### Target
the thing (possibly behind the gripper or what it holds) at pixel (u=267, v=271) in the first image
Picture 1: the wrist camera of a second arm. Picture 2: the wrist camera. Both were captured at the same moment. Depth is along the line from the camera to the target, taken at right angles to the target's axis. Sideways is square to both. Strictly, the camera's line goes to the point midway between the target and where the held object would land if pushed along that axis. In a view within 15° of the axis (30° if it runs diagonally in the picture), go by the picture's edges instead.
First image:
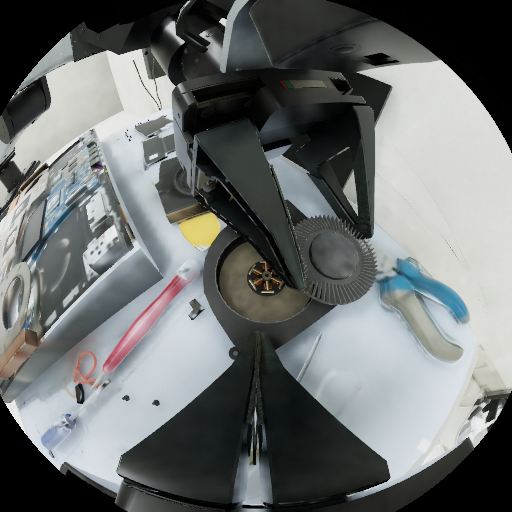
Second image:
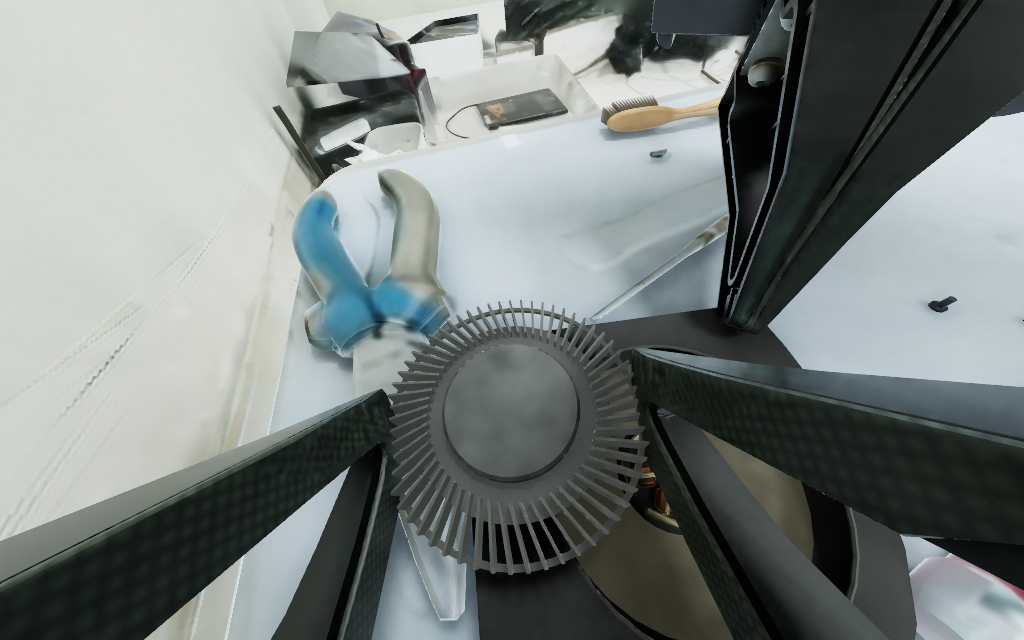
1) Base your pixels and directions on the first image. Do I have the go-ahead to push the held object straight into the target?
No. Shift the held object 33.1 mm left and 22.0 mm to the near side. Then slide it straight in.
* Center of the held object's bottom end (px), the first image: (332, 257)
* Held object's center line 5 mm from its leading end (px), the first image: (335, 253)
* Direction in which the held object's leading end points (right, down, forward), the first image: [-0.01, 0.49, 0.87]
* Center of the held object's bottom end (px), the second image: (512, 410)
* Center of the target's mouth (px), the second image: (684, 467)
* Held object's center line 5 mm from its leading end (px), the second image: (509, 403)
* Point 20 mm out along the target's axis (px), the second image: (731, 451)
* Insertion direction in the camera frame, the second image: [0.08, 0.55, 0.83]
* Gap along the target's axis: 5.5 mm
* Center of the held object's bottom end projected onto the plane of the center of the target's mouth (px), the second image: (513, 416)
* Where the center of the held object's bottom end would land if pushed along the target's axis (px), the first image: (329, 261)

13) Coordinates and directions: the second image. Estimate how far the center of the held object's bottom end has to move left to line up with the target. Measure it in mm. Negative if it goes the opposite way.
-37.9

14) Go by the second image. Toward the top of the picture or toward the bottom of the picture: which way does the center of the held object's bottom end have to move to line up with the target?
Down

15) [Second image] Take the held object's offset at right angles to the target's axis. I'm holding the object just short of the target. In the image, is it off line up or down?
up
